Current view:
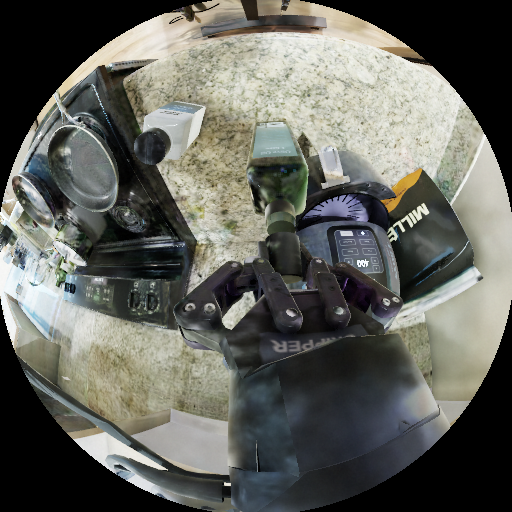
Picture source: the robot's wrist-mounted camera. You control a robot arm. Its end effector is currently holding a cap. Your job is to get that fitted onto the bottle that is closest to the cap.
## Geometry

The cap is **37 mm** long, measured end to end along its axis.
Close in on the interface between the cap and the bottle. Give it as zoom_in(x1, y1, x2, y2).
zoom_in(230, 210, 330, 310)
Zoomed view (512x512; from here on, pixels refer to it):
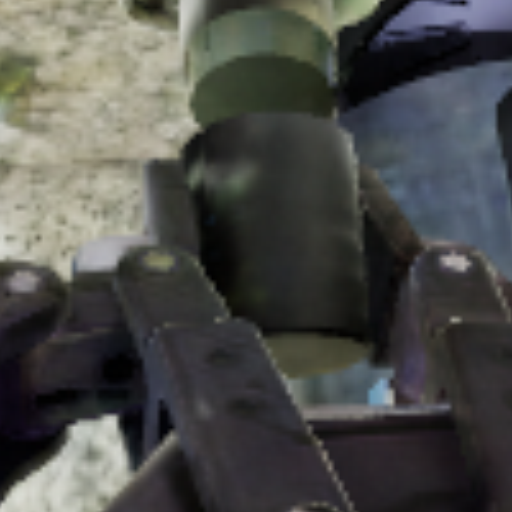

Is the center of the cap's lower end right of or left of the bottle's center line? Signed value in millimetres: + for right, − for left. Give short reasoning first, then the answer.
Leading end at (267, 154), bottle at (262, 104)
Gap along the axis ≈ 13.3 mm
Pushed straight on, it lands at (263, 98)
Its miss has a component of 1.0 px right
Scale that way ≈ 5.32 px/mm
Offset = 1.0 / 5.32 = 0.2 mm
Answer: 0.2

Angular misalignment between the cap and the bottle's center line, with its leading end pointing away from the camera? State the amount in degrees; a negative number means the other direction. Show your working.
If it were straight, the cap would be seen about 52° from end-on
It's seen about 63° from end-on
Its back end leans 63 - 52 = 11° away from the camera, so its leading end points towards the camera
Answer: -11

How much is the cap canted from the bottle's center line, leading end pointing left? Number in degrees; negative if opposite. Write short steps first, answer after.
Leading end at (267, 154)
30 mm back along its center line: (277, 316)
If it were straight, that would be at (275, 303)
The difference has a component of 1.9 px right
At about 6.14 px/mm, that's 1.9 / 6.14 = 0.3 mm
Its back end leans asin(0.3 / 30) = 1° that way, so its leading end points left
Answer: 1
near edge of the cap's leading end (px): (264, 111)
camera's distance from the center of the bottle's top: 17.3 cm
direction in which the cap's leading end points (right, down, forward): [0.00, -0.92, 0.38]
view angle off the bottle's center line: 49°
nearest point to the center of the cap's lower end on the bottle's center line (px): (266, 160)
